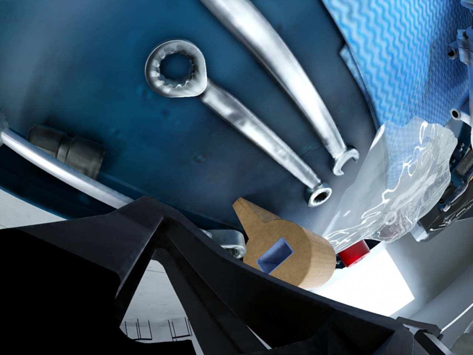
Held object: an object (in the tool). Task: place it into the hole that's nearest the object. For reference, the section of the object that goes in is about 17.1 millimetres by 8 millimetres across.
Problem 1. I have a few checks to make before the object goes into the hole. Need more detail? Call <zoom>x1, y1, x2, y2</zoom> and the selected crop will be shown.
<zoom>180, 190, 310, 320</zoom>
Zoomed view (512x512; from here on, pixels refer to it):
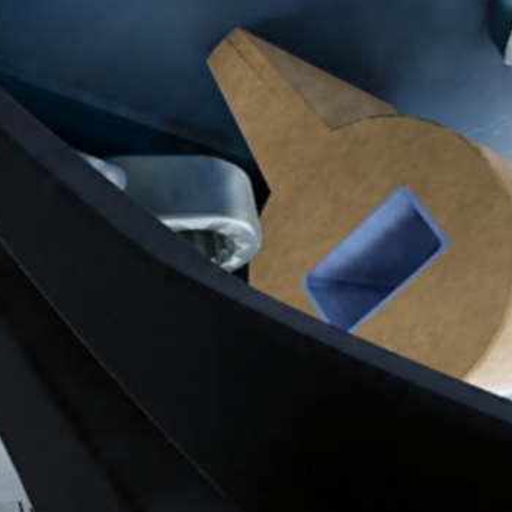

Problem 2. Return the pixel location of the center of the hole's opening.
(370, 264)

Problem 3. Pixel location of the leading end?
(234, 240)

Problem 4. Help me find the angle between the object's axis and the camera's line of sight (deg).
48°

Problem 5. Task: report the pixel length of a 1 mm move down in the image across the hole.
7.2

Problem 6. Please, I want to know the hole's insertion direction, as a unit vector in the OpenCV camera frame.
[0.63, 0.39, 0.67]

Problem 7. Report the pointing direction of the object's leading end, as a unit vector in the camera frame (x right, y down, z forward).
[0.72, 0.44, 0.54]

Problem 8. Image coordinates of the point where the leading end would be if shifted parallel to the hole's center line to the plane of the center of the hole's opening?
(342, 259)

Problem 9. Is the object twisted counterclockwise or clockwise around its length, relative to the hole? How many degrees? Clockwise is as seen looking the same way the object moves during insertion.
Clockwise, 14°

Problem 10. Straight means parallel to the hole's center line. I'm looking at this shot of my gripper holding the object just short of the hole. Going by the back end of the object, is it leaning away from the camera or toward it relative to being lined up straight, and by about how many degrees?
Away from the camera, 8°

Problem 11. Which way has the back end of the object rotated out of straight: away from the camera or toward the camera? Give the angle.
Away from the camera, 8°

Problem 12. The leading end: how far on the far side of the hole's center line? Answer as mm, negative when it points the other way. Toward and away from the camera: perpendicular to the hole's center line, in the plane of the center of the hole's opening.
5

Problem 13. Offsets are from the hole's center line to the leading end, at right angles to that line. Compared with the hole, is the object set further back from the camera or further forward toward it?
Further back
